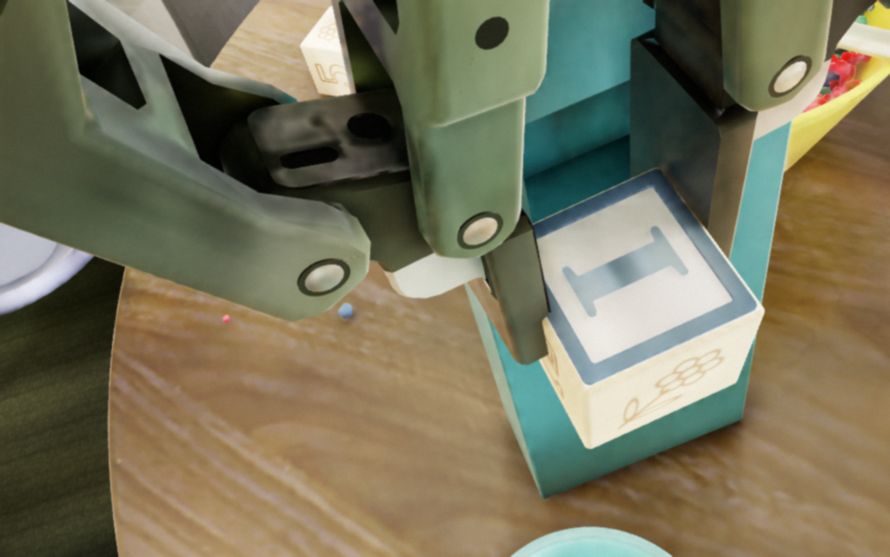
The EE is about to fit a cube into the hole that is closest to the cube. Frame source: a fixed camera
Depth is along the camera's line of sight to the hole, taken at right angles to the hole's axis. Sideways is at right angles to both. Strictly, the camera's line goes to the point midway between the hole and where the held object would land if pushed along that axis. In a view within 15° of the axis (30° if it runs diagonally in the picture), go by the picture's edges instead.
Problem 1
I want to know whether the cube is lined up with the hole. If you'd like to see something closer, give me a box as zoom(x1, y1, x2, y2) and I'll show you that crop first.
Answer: zoom(300, 30, 770, 500)
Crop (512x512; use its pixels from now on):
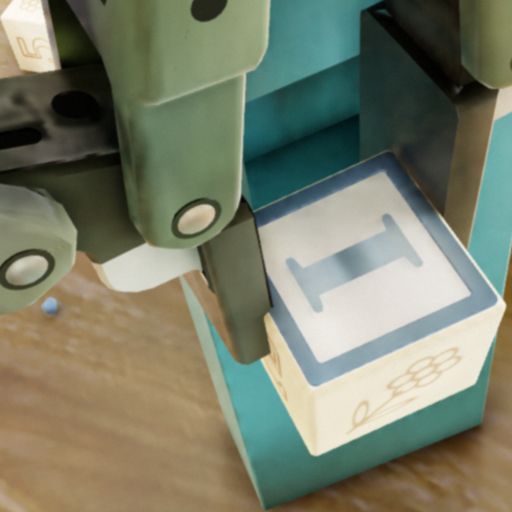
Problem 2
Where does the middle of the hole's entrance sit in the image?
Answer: x=329, y=141
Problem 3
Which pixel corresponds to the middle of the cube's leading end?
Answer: x=305, y=234
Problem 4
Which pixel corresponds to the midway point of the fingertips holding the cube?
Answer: x=321, y=266
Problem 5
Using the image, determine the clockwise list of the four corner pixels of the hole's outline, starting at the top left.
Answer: x=232, y=102, x=415, y=31, x=411, y=174, x=257, y=234
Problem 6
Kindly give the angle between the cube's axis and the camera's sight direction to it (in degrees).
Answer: 63°
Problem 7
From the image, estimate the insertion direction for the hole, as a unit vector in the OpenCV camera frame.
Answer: [-0.30, -0.72, 0.63]
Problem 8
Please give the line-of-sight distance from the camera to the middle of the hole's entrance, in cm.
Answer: 15.1 cm
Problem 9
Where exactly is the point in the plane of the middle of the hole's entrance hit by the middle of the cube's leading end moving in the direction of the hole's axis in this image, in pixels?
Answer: x=273, y=180
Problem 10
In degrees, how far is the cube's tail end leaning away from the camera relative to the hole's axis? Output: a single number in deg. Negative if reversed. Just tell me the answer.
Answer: 9
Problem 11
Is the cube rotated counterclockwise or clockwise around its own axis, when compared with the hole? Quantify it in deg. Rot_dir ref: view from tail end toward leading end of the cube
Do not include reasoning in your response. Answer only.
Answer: Counterclockwise, 1°
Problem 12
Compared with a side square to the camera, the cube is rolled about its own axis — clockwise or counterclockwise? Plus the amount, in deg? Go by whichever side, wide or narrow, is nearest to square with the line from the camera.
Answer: Clockwise, 13°
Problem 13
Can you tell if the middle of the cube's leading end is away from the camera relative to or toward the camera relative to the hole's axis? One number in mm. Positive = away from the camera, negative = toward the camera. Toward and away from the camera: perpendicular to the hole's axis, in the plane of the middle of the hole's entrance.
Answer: 1
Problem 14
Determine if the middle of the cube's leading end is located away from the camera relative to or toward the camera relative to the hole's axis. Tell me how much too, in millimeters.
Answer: Away, 1 mm
